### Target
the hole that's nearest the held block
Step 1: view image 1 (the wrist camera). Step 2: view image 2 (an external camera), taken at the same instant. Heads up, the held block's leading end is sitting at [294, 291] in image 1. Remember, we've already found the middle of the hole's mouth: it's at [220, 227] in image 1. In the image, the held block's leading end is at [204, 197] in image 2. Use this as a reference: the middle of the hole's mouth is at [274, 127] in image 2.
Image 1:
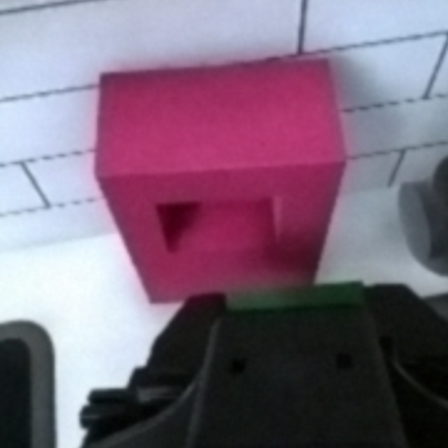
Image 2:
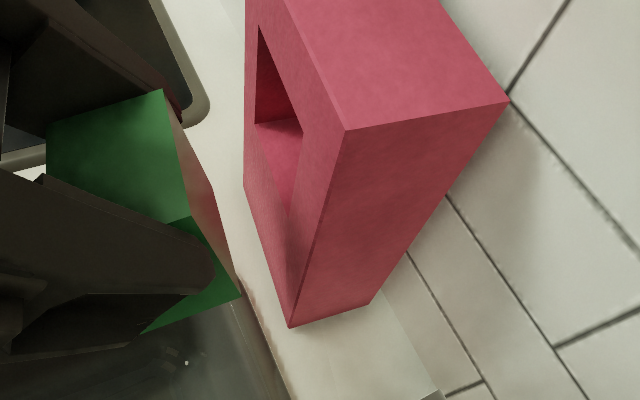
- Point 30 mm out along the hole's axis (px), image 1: [226, 322]
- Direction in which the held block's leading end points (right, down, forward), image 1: [-0.06, -0.93, 0.36]
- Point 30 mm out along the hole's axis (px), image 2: [163, 146]
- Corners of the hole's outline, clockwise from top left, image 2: [258, 24], [303, 132], [288, 219], [254, 124]
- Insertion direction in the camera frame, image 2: [0.93, -0.21, 0.30]
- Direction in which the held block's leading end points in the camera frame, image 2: [0.94, -0.33, 0.11]
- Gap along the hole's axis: 23.5 mm
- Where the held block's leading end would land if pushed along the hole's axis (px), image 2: [298, 178]
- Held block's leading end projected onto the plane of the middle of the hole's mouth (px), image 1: [285, 217]
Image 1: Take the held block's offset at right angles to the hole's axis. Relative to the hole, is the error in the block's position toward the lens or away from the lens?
Toward the lens
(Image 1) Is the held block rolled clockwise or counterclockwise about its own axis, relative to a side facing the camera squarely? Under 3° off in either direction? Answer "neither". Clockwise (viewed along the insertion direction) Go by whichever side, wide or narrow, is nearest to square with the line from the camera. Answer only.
neither
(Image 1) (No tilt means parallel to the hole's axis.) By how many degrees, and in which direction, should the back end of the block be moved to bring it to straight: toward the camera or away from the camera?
13°, toward the camera
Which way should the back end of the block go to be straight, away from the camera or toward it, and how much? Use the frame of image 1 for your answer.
Toward the camera, 13 degrees.
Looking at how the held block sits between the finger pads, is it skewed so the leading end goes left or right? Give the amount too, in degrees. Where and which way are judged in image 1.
Hard to tell from this view: somewhere between 41° left and 11° right. A closer look or another angle would help.
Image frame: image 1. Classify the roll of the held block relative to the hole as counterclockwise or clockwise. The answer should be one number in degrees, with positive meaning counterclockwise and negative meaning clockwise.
6
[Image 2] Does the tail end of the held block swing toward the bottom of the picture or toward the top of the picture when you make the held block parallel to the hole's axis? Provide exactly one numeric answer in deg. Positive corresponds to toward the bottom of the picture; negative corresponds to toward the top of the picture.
-8
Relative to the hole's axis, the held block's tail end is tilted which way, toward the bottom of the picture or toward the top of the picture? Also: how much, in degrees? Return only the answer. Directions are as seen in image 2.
Down, 8°
